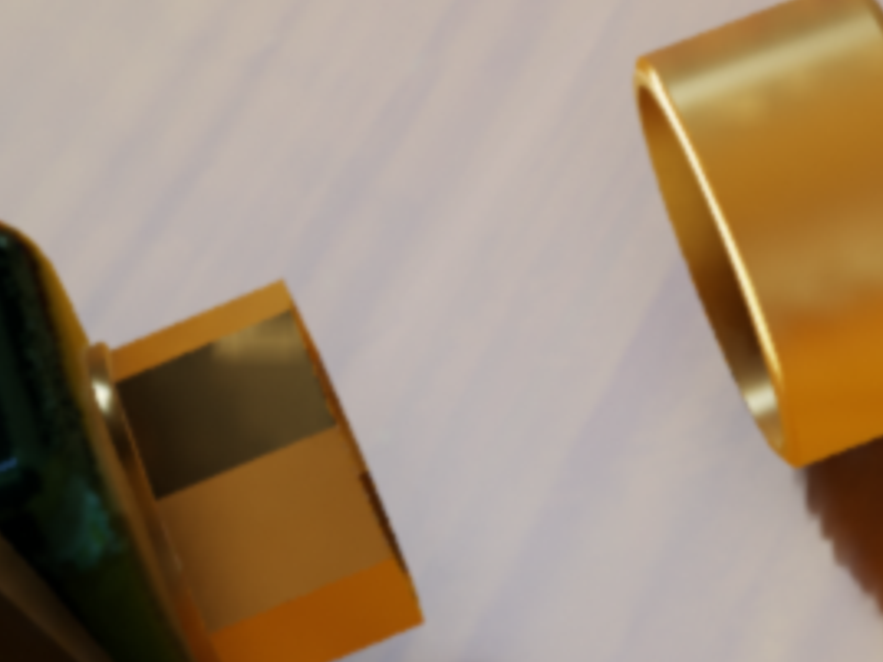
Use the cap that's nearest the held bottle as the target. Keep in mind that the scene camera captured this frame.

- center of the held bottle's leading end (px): [358, 448]
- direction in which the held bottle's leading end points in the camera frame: [0.93, -0.36, 0.05]
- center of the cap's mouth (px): [709, 265]
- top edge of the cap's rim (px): [639, 82]
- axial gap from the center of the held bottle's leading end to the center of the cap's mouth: 27.3 mm
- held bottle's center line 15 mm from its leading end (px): [151, 528]
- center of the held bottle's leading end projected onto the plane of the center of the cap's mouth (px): [731, 305]
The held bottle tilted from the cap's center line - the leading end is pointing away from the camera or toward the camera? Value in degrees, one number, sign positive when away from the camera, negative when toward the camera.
-4
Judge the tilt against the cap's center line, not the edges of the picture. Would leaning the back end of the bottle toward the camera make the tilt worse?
No
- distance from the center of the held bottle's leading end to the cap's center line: 5.1 mm
